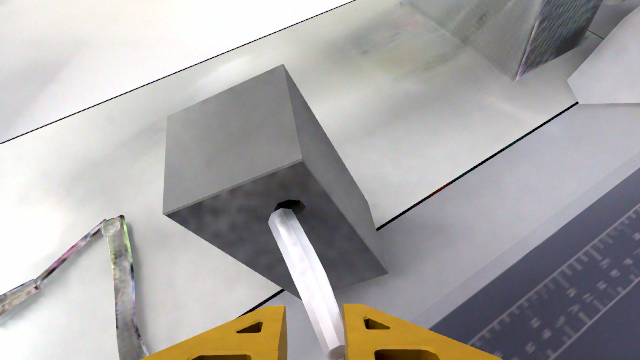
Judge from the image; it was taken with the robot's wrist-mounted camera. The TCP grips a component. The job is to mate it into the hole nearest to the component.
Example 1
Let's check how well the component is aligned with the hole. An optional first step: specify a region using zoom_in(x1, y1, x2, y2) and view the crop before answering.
zoom_in(190, 150, 390, 350)
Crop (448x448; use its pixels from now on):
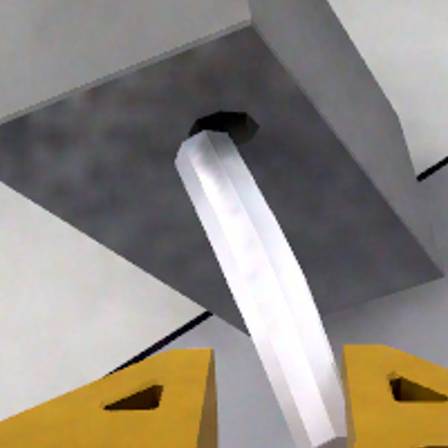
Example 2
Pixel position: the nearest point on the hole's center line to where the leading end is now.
(227, 152)
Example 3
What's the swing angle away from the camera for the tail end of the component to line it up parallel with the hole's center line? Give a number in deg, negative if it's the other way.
19.8
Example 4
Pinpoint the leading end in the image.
(206, 156)
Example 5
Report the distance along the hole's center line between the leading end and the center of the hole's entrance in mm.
3 mm
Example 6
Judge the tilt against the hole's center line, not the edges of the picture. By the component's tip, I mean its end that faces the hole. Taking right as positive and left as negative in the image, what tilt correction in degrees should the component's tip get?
11.4°
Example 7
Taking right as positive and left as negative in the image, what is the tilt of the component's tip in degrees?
-11.4°
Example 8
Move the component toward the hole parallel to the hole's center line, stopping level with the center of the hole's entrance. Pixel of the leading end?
(203, 134)
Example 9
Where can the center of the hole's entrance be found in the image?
(224, 130)
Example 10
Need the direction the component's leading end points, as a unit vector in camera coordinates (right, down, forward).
[-0.36, -0.52, 0.78]
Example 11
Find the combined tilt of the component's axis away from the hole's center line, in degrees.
22.7°
